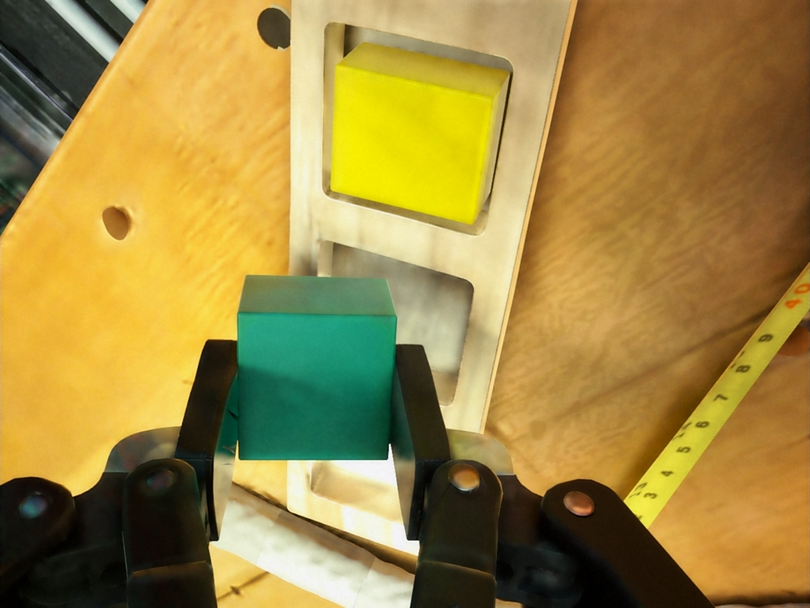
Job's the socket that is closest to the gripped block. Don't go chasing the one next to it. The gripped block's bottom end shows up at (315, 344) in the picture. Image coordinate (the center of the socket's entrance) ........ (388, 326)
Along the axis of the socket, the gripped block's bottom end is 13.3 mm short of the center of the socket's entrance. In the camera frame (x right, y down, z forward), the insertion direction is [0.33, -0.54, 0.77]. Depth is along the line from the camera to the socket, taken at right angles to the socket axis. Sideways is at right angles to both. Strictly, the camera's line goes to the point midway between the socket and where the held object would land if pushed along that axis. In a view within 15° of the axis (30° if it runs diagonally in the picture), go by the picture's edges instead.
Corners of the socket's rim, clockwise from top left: (319, 237), (476, 281), (452, 408), (313, 365)
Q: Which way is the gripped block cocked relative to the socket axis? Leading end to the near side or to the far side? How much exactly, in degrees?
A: Far side, 25°
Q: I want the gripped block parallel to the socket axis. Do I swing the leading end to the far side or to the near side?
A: Near side
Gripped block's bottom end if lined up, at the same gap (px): (368, 359)
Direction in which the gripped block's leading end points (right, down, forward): [-0.11, -0.36, 0.93]
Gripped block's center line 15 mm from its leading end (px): (315, 372)
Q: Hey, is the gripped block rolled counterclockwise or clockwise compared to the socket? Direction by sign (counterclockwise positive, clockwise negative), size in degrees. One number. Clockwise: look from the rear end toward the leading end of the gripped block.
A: 4
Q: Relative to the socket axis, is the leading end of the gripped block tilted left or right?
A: Left
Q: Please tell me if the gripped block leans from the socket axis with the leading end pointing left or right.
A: Left
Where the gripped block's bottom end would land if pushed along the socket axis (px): (337, 312)
